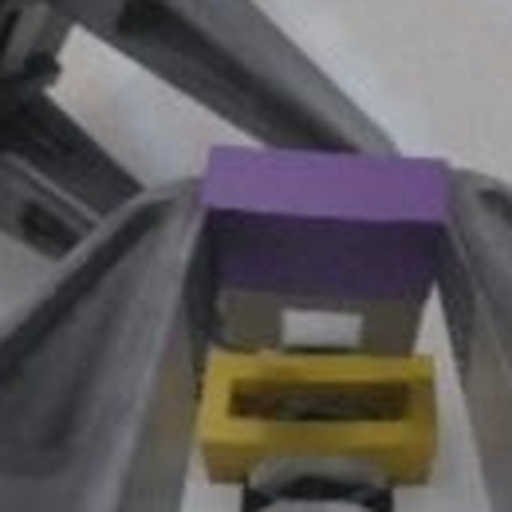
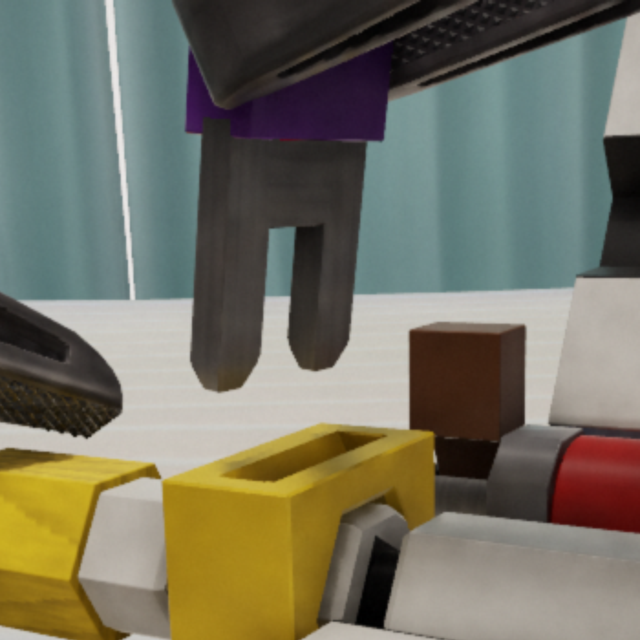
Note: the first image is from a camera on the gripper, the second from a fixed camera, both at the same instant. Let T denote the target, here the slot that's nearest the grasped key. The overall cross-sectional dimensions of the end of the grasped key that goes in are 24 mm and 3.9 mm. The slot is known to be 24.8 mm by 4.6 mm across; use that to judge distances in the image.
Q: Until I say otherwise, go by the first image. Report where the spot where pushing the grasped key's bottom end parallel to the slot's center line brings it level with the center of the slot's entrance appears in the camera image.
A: (321, 375)
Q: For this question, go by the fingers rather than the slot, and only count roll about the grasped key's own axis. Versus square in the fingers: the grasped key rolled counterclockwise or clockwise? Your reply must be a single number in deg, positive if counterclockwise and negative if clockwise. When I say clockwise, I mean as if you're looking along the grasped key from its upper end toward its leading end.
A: -6
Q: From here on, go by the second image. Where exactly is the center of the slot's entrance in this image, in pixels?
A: (308, 454)
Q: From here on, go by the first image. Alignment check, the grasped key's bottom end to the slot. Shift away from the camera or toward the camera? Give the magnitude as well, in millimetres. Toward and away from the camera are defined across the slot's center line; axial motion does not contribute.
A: 4.3 mm toward
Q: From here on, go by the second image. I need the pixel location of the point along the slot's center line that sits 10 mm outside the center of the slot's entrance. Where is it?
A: (305, 360)
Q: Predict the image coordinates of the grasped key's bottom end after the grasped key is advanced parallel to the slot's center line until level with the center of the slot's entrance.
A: (274, 450)
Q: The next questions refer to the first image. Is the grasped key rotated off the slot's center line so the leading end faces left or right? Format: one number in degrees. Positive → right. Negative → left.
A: -1
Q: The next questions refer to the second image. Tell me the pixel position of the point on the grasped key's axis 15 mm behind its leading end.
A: (282, 234)
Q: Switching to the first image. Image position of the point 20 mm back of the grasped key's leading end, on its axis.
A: (323, 285)
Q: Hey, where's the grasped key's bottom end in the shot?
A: (321, 349)
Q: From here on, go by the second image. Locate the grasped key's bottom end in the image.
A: (272, 378)
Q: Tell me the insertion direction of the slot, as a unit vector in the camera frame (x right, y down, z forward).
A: [0.04, 0.96, 0.26]
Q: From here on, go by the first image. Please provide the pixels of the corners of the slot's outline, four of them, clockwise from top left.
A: (231, 379), (409, 381), (411, 419), (226, 417)
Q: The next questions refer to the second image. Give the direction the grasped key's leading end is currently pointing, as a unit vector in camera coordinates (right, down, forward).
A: [-0.06, 0.95, 0.31]
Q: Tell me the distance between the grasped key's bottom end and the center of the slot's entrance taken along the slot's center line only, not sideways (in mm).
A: 7.9
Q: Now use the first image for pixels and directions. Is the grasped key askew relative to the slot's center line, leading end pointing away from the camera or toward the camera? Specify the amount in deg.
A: 7 degrees away
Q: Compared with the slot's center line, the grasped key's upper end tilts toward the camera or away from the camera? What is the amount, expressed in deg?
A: 7 degrees toward
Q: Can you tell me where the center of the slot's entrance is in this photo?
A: (319, 401)
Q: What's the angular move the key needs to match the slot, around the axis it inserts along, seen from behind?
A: 4 degrees counterclockwise
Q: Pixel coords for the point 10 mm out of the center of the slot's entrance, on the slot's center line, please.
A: (319, 368)
